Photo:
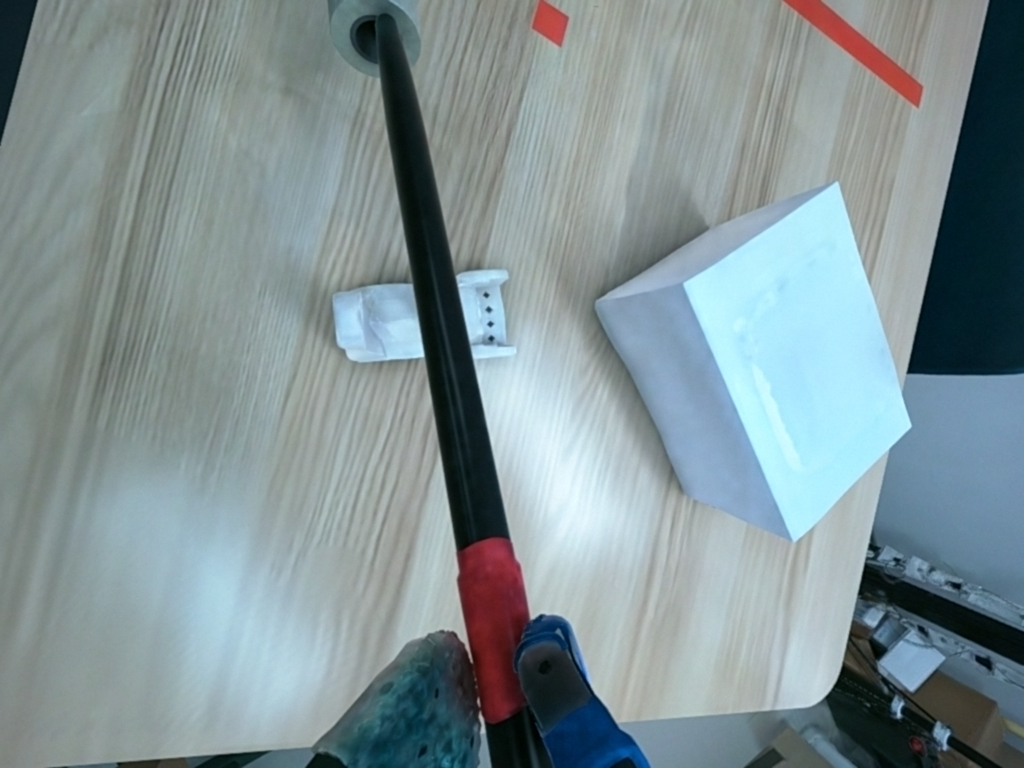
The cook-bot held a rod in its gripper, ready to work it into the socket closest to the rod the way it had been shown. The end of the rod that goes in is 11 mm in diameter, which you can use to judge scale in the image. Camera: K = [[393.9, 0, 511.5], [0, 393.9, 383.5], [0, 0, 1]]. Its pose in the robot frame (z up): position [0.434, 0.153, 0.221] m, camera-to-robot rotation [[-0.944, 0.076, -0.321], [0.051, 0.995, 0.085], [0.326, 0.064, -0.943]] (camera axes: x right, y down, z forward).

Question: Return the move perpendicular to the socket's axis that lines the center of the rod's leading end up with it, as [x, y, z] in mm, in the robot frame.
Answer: [2.9, 1.6, -8.1]

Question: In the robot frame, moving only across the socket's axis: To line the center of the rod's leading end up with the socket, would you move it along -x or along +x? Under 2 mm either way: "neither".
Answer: +x

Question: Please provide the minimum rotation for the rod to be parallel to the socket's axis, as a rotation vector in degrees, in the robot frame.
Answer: [-14, 0, -2]

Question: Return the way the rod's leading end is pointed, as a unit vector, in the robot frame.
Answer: [0.03, -0.90, -0.42]

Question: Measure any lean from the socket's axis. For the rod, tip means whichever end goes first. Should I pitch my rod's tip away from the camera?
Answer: No.

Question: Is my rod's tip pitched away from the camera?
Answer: Yes.

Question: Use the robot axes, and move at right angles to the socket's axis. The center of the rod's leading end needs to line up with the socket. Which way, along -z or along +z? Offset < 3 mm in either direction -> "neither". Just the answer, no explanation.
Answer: -z

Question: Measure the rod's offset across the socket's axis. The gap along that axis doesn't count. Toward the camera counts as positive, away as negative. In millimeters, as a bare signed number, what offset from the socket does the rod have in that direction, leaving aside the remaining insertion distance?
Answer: 8.0

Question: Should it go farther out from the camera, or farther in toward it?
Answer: Farther out from the camera, 8.0 mm.

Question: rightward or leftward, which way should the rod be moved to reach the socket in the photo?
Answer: leftward

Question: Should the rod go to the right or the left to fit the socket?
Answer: It should go to the left.
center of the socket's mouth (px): [377, 41]
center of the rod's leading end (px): [385, 21]
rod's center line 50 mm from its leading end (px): [404, 125]
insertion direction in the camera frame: [-0.11, -0.99, 0.10]

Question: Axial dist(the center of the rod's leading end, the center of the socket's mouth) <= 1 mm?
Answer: yes
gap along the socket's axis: 0.5 mm
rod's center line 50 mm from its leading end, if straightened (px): [398, 155]
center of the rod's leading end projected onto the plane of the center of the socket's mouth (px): [385, 20]
